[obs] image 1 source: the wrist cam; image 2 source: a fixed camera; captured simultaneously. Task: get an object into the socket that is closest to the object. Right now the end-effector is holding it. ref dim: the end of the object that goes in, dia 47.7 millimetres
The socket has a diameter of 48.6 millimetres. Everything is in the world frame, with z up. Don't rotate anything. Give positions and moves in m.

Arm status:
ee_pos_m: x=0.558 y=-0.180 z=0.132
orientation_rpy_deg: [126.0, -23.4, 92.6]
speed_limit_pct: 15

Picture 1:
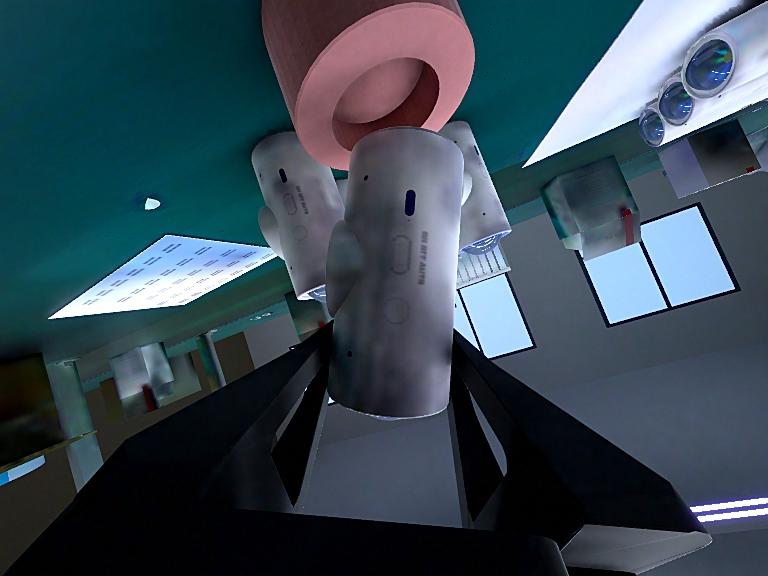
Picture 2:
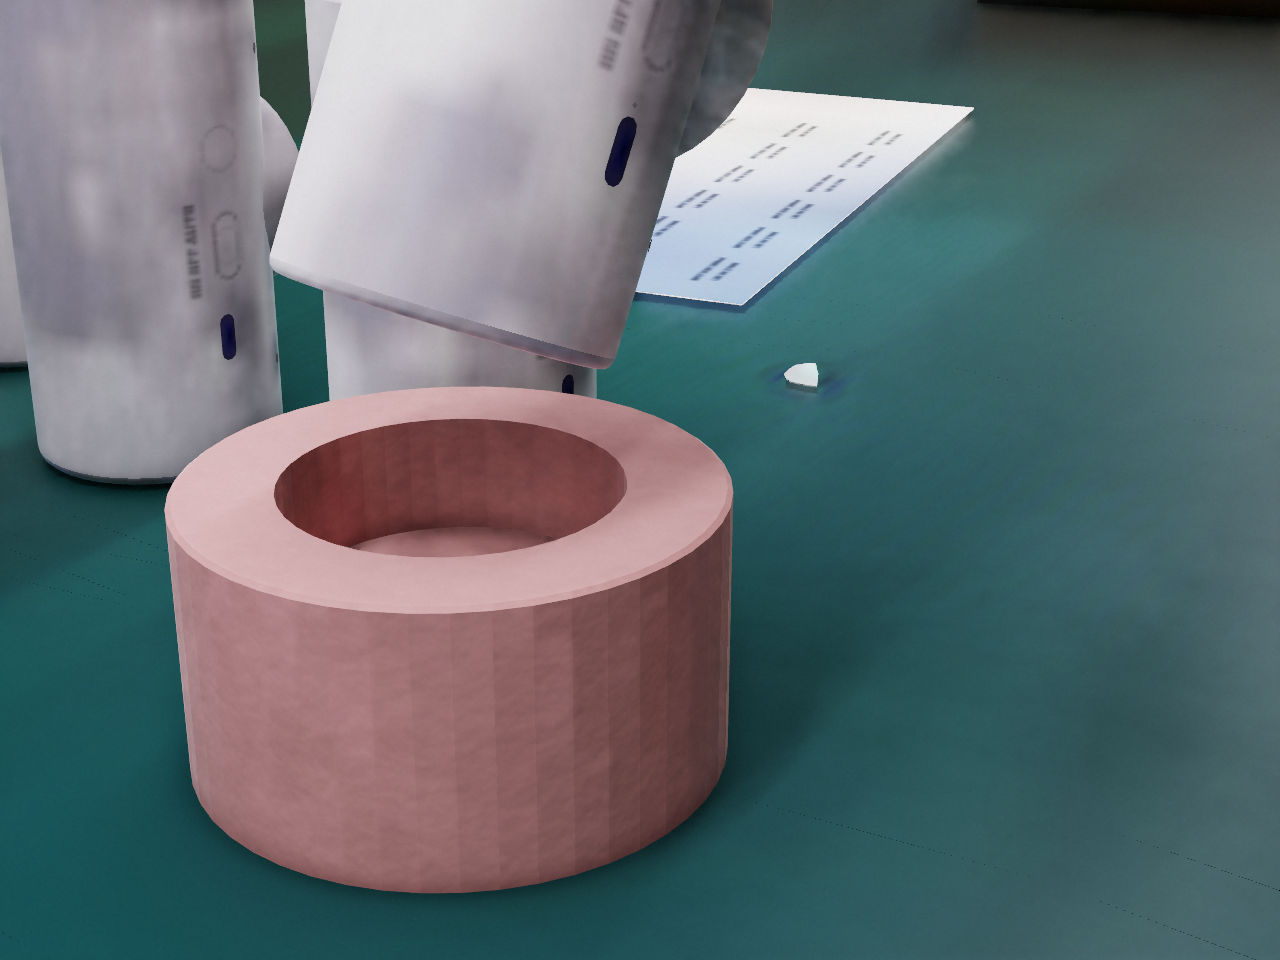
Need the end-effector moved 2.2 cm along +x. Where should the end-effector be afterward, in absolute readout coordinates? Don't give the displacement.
x=0.580 y=-0.180 z=0.132
